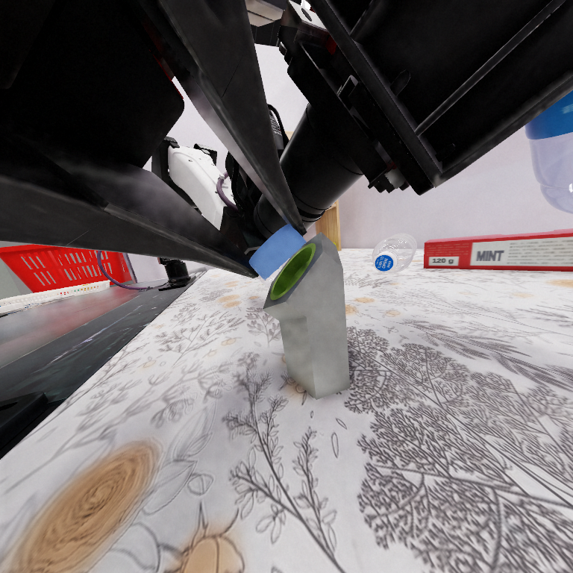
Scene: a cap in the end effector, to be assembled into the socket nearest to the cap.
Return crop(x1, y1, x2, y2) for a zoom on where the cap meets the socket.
crop(230, 210, 350, 330)
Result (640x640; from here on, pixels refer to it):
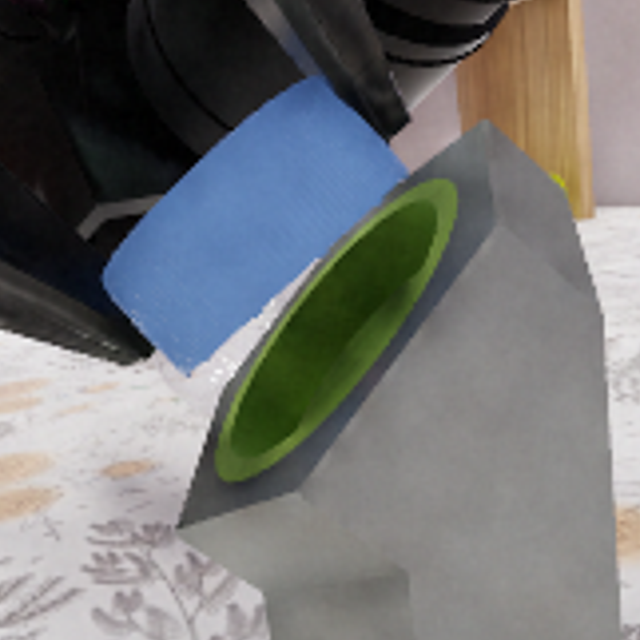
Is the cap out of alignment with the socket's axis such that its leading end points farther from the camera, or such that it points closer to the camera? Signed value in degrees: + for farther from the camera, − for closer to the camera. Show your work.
If it were straight, the cap would be seen about 78° from end-on
It's seen about 89° from end-on
Its back end leans 89 - 78 = 11° farther from the camera, so its leading end points closer to the camera
Answer: -11
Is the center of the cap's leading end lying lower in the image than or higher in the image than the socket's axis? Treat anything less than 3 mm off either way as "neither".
neither
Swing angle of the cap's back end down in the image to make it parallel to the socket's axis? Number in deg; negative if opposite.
10
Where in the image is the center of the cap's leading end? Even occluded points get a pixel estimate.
[296, 277]
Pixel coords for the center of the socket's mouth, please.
[327, 327]
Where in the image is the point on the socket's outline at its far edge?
[300, 304]
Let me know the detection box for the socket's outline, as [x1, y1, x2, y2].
[230, 199, 437, 458]
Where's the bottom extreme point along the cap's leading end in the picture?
[187, 378]
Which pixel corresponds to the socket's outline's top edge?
[426, 199]
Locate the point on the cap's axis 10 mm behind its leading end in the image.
[233, 207]
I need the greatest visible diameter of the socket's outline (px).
321 px
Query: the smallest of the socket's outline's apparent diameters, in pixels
84 px
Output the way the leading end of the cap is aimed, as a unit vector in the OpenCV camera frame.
[0.67, 0.73, 0.12]
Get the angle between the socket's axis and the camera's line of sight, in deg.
75 deg
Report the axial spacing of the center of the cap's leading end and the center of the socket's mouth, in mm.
6.3 mm
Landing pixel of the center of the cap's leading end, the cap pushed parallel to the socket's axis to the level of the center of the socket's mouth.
[341, 312]
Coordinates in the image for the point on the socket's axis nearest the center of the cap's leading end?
[283, 292]
